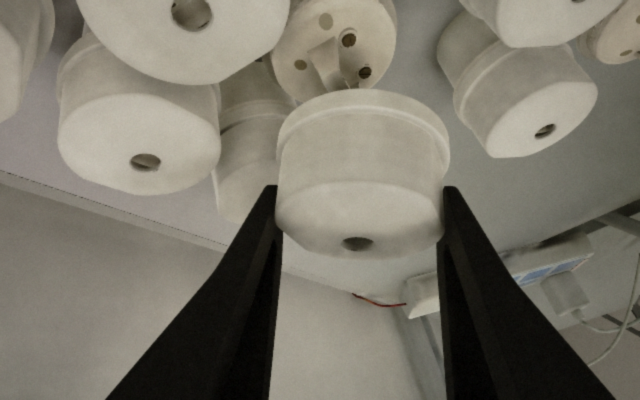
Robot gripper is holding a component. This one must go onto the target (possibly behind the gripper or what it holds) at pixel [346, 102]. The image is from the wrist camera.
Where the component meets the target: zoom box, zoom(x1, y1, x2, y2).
zoom(210, 0, 510, 300)
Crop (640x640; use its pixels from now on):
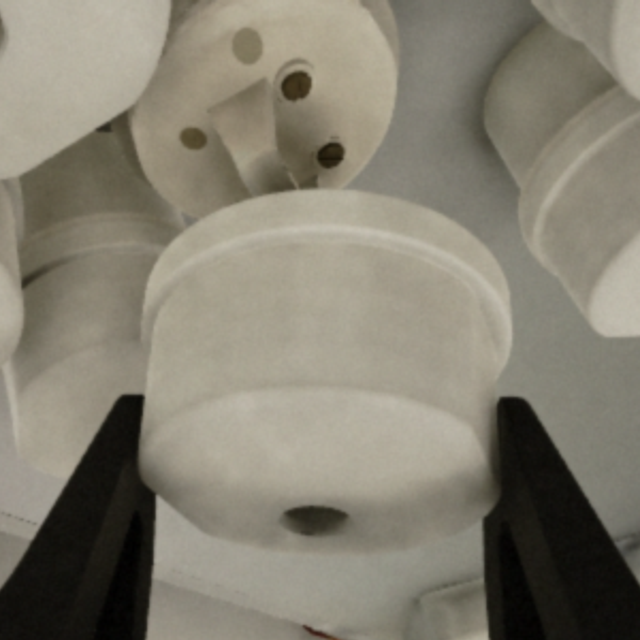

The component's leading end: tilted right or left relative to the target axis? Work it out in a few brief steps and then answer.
Leading end at [322, 320]
30 mm back along its center line: [316, 512]
If it were straight, that would be at [395, 502]
The difference has a component of 77.0 px left
At about 8.11 px/mm, that's 77.0 / 8.11 = 9.5 mm
Its rear end leans asin(9.5 / 30) = 18° that way, so its leading end points right
=> right

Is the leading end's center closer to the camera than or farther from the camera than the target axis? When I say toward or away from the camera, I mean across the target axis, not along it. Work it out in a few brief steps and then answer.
Leading end at [322, 320], target at [291, 218]
Gap along the axis ≈ 16.4 mm
Pushed straight on, it lands at [290, 239]
Its miss has a component of 18.4 px farther from the camera
Scale that way ≈ 4.61 px/mm
Offset = 18.4 / 4.61 = 4.0 mm
=> farther

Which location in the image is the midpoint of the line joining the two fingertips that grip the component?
[317, 419]

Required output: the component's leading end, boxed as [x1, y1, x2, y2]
[146, 186, 509, 411]

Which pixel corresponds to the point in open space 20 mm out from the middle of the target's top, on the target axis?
[332, 320]

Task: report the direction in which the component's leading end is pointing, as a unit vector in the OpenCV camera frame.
[0.08, -0.86, 0.50]

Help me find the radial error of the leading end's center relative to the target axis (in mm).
4.2 mm
